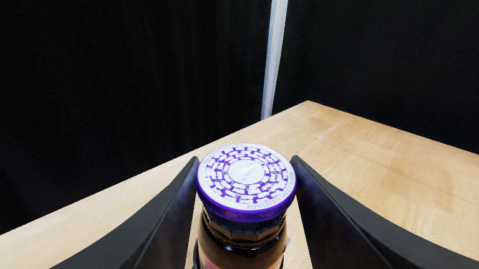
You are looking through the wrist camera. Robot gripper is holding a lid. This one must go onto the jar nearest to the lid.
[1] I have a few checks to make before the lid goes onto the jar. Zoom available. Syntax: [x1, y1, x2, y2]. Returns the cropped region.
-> [150, 89, 330, 269]
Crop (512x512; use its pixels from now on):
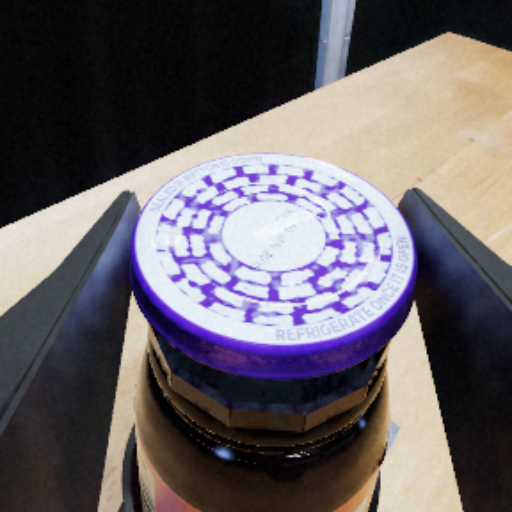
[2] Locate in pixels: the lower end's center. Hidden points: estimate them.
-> x=272, y=255
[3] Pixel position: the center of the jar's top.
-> x=270, y=302
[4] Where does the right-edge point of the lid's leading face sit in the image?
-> x=413, y=268
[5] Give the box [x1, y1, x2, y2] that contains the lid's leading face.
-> [129, 173, 415, 381]
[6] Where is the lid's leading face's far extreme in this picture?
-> x=279, y=174
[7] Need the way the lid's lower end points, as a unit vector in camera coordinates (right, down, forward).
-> [-0.03, 0.85, 0.52]
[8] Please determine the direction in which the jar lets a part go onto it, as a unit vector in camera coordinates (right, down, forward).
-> [-0.05, 0.86, 0.51]
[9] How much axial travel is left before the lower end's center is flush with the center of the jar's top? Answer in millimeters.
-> 15.2 mm
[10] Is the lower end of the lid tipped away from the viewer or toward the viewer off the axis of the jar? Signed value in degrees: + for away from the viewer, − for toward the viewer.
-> 1
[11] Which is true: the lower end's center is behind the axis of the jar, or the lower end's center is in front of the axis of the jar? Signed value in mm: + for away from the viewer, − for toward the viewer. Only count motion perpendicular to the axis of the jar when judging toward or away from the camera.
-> 0.5
